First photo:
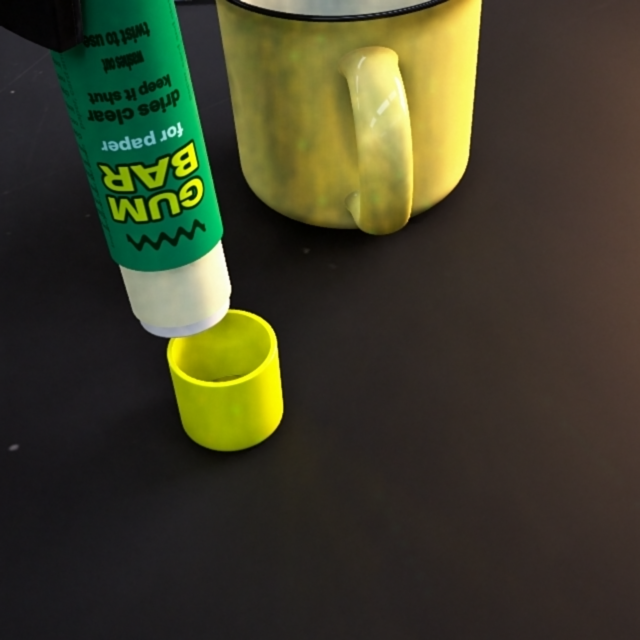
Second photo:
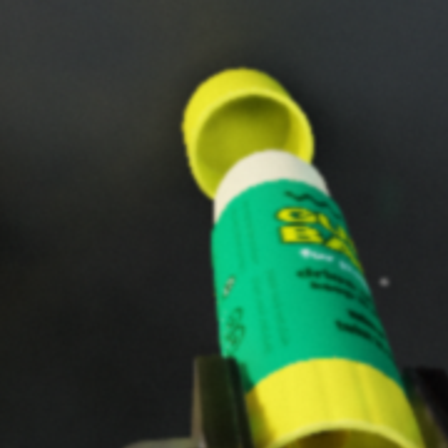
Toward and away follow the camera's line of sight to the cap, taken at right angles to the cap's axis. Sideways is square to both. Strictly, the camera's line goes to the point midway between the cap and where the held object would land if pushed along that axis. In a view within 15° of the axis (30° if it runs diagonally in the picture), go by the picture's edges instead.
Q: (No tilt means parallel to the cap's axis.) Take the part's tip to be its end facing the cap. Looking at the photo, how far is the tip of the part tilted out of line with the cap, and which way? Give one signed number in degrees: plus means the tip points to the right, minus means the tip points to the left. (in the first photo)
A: 3°
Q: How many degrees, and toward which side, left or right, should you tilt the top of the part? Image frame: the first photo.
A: 3 degrees, right
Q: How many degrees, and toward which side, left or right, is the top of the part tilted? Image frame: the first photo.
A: 3 degrees, left
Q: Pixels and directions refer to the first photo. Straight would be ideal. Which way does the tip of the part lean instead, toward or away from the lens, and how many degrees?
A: Toward the lens, 7°
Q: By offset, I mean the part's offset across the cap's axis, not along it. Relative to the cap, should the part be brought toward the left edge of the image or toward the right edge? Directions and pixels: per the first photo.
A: It should be brought toward the right edge.
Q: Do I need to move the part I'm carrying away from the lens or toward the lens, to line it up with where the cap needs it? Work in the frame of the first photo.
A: I need to move it toward the lens.
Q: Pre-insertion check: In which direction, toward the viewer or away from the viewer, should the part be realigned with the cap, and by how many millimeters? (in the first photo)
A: Toward the viewer, 3.9 mm
